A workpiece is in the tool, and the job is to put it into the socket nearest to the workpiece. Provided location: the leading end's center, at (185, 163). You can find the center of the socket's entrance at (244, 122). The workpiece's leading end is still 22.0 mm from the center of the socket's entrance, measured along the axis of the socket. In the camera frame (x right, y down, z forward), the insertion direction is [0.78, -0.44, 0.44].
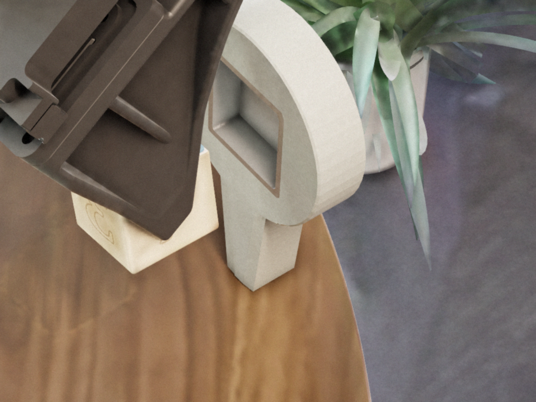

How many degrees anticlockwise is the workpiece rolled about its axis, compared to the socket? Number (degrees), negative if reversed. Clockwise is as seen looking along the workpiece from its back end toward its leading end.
10
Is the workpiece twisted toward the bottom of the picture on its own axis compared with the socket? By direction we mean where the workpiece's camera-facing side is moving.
no
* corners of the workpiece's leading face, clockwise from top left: (149, 99), (209, 144), (220, 228), (162, 181)
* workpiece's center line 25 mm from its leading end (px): (113, 202)
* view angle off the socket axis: 63°
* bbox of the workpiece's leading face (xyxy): [149, 99, 220, 228]
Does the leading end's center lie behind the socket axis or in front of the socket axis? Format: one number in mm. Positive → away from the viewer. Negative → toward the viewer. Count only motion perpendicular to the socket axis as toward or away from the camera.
1.9
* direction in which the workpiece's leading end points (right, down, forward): [0.79, -0.44, 0.43]
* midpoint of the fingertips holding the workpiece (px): (146, 193)
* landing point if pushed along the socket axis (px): (245, 131)
